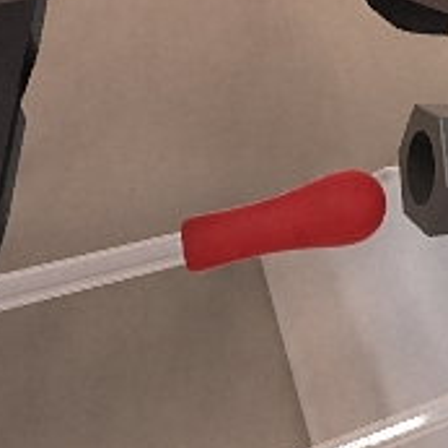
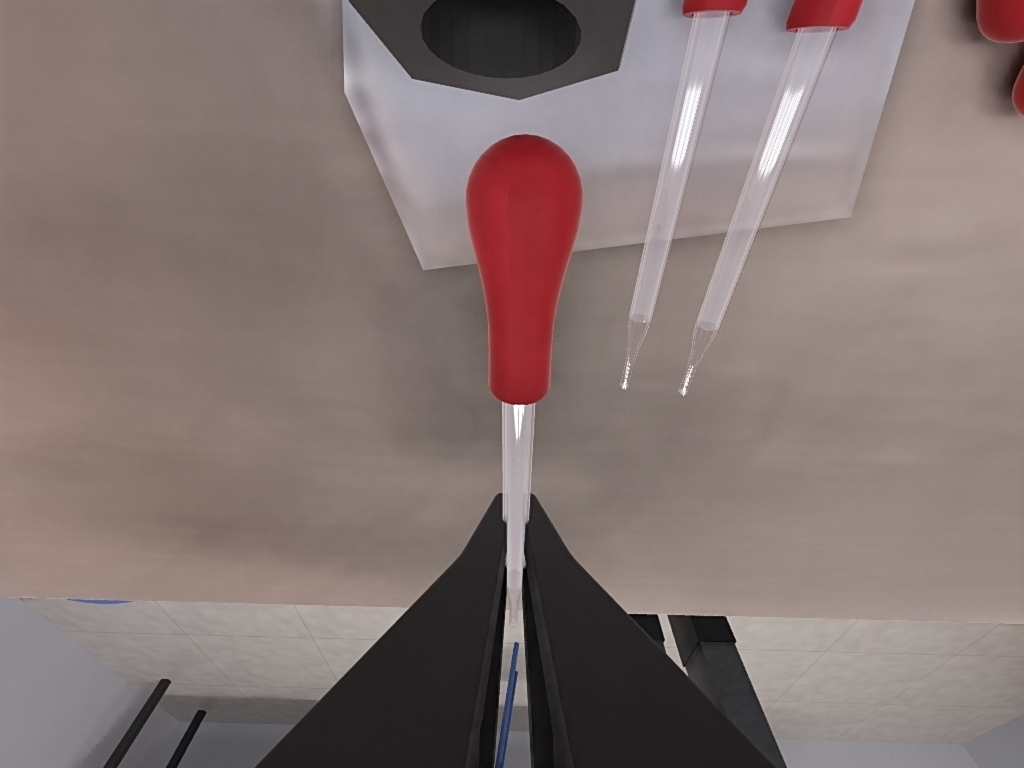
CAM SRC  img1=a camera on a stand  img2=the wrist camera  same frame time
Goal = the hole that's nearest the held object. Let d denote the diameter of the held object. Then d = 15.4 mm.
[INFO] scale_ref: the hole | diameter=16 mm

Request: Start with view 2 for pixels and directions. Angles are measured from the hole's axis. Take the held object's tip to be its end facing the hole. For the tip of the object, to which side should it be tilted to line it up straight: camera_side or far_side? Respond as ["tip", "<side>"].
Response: ["tip", "far_side"]
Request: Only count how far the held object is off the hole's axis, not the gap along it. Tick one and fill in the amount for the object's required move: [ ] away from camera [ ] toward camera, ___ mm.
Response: Toward camera, 6.0 mm
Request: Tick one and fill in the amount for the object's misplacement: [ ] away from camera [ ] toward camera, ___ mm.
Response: Away from camera, 6.0 mm
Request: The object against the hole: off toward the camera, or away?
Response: away
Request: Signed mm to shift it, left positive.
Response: 3.0 mm
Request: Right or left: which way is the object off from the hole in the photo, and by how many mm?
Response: Right, 3.0 mm
